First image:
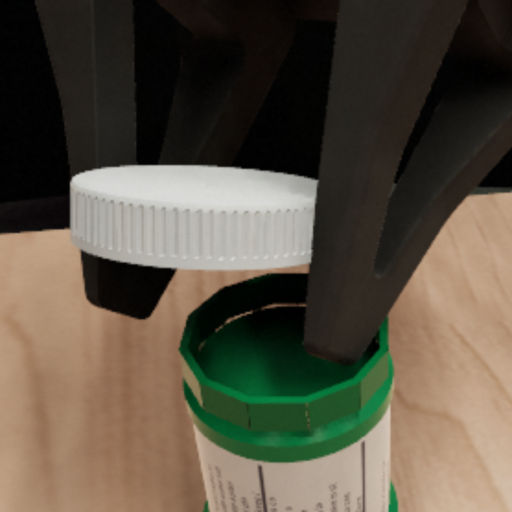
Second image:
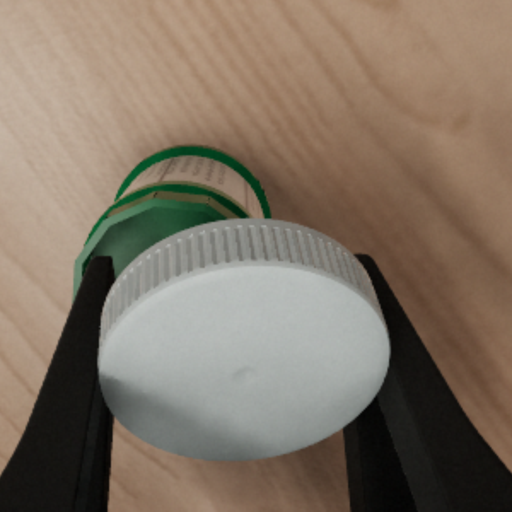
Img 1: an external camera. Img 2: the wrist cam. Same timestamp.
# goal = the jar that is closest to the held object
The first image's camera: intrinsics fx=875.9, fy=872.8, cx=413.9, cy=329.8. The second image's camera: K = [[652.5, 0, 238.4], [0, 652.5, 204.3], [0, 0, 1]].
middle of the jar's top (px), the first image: [286, 332]
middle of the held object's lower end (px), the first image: [208, 240]
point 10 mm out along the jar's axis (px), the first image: [282, 284]
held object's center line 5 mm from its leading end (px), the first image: [209, 208]
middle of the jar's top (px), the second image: [171, 296]
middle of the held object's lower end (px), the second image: [240, 328]
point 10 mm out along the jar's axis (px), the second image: [164, 320]
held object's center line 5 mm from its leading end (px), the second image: [243, 353]
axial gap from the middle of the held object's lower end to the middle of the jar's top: 16 mm
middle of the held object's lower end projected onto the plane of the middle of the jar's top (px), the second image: [240, 289]
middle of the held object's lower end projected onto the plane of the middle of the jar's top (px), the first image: [220, 318]
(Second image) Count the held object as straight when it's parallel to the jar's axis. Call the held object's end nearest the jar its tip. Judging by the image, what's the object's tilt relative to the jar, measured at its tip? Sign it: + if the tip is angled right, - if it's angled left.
-8°
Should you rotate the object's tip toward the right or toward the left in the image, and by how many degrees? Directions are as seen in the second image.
Toward the right, 8°
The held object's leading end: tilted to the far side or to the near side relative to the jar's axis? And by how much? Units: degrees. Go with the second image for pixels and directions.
near side, 21 deg
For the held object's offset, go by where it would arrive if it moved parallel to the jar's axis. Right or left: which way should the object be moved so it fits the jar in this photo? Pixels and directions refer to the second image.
left
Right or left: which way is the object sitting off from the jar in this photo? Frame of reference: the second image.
right
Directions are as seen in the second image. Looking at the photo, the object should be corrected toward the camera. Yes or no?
No
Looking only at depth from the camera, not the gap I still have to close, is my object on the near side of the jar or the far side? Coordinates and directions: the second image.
It's on the near side.
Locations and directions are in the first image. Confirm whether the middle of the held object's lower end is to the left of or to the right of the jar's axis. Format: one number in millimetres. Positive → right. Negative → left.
-11
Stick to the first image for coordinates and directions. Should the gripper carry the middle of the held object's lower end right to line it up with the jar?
yes
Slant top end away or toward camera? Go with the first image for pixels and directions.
toward
